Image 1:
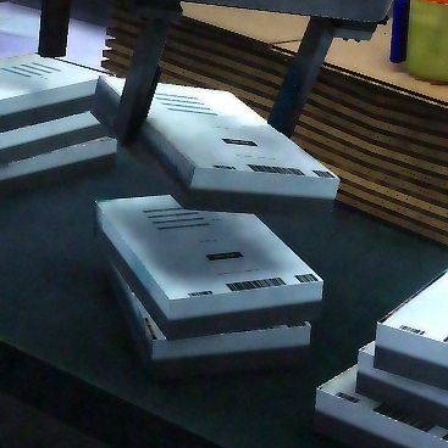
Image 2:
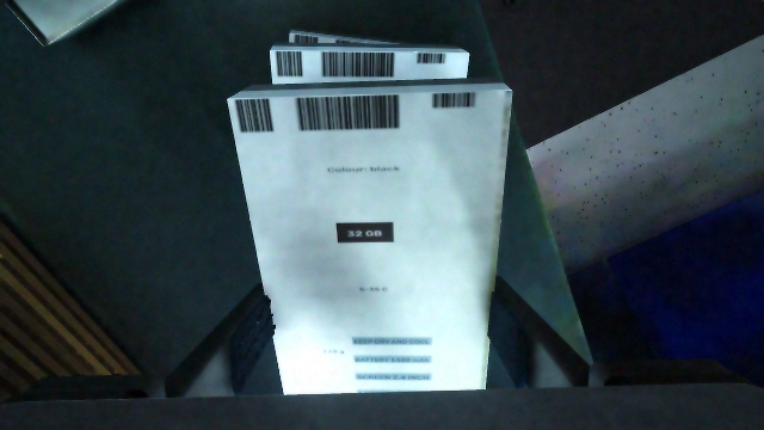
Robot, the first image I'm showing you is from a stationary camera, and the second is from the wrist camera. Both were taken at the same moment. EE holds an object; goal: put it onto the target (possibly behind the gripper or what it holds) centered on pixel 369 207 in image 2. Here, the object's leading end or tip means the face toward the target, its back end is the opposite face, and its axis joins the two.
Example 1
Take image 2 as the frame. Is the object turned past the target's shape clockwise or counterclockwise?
counterclockwise
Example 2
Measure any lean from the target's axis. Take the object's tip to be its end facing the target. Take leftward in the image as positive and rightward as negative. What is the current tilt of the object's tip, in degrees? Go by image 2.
-10°
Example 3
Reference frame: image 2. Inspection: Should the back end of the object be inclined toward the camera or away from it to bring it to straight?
The back end should be inclined 5° away from the camera.
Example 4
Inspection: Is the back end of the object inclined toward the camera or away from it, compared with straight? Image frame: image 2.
The back end is inclined 5° toward the camera.
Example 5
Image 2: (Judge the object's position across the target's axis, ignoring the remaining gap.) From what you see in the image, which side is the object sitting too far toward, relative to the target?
The left
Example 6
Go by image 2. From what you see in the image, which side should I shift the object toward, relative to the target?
The right
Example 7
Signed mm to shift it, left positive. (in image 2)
-0.9 mm
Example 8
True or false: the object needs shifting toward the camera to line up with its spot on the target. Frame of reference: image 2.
True
